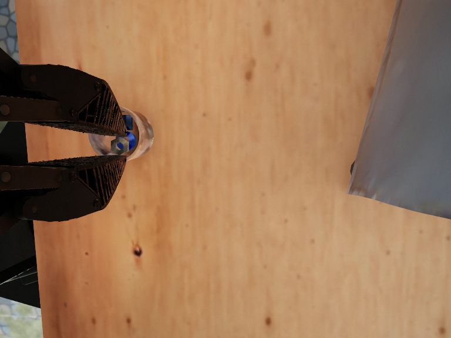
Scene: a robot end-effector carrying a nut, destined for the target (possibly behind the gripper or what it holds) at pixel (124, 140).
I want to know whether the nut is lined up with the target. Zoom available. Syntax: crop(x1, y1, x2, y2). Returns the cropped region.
crop(70, 100, 170, 200)
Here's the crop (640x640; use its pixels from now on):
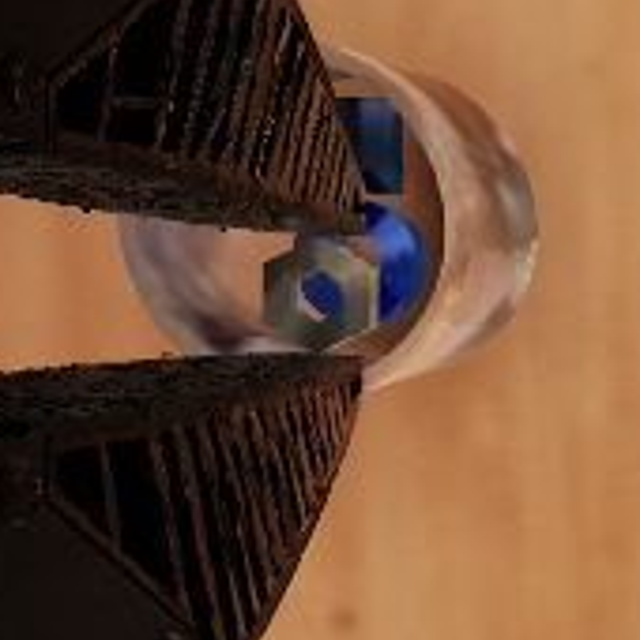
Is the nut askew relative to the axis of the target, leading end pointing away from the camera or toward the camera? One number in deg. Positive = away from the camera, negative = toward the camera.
+18
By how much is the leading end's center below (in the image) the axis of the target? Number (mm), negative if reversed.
+4.1
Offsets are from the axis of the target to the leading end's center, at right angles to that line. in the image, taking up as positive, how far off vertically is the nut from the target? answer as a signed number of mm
-4.1 mm
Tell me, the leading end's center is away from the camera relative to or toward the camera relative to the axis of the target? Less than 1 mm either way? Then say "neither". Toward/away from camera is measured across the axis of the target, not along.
Toward
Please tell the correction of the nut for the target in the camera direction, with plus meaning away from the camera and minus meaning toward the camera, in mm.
+8.6 mm
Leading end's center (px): (325, 295)
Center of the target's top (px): (351, 260)
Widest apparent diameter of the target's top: 128 px
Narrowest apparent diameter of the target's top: 119 px
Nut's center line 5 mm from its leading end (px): (316, 295)
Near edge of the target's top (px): (412, 262)
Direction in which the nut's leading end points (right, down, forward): [-0.19, -0.08, 0.98]
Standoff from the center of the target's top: 23.0 mm
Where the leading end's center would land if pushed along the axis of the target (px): (417, 295)
